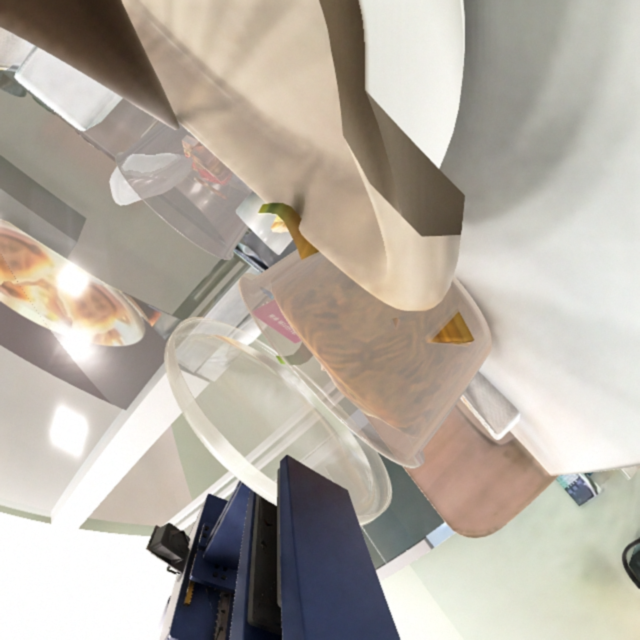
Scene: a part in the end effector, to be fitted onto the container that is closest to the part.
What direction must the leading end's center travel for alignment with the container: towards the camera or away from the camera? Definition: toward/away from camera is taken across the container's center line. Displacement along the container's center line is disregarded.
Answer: away
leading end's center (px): (292, 405)
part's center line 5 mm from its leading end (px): (286, 413)
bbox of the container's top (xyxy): [237, 277, 420, 469]
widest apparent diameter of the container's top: 261 px
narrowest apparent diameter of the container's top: 50 px
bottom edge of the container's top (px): (419, 455)
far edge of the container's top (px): (345, 357)
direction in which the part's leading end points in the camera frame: [0.65, -0.76, -0.09]
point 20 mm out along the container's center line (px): (306, 394)
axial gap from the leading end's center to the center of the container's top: 2.56 cm
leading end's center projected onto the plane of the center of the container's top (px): (331, 370)
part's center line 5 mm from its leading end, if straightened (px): (285, 412)
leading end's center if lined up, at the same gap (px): (298, 401)
